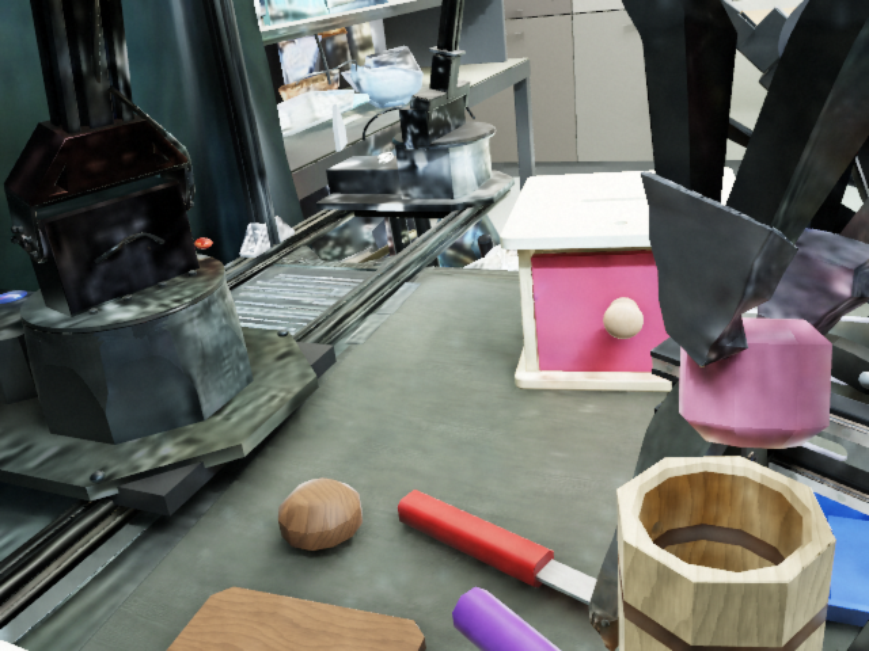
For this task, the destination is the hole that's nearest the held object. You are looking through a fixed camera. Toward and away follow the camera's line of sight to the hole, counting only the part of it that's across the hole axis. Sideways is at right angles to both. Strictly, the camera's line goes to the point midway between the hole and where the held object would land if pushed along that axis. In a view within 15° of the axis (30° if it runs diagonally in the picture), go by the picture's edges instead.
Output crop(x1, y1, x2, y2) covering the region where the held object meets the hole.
crop(439, 221, 869, 651)
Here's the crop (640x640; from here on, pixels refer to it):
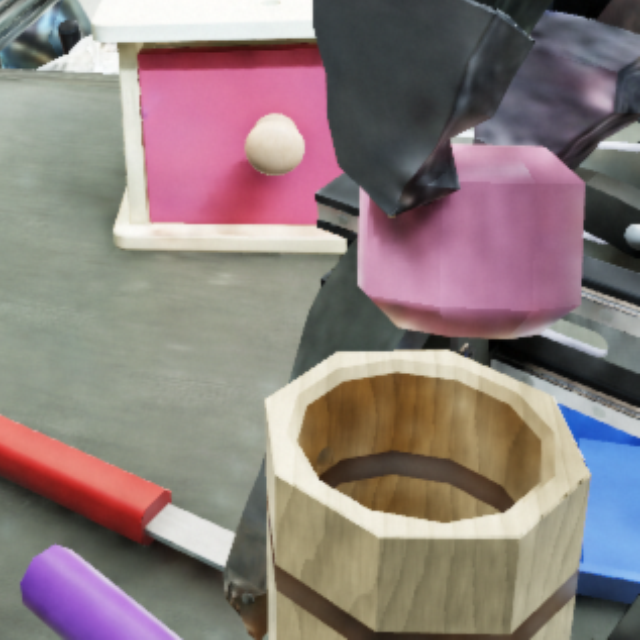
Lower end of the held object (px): (462, 326)
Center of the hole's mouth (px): (418, 434)
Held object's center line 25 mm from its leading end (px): (468, 145)
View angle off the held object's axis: 81.2 deg
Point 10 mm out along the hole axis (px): (421, 377)
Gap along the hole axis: 18.4 mm
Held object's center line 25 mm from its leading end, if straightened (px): (472, 162)
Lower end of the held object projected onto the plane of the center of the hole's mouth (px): (455, 434)
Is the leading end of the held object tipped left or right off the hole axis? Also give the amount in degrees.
Right, 1.3 deg
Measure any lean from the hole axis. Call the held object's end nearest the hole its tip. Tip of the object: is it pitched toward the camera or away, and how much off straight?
Toward, 23.7°
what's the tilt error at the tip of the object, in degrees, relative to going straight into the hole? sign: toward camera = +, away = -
+23.7°
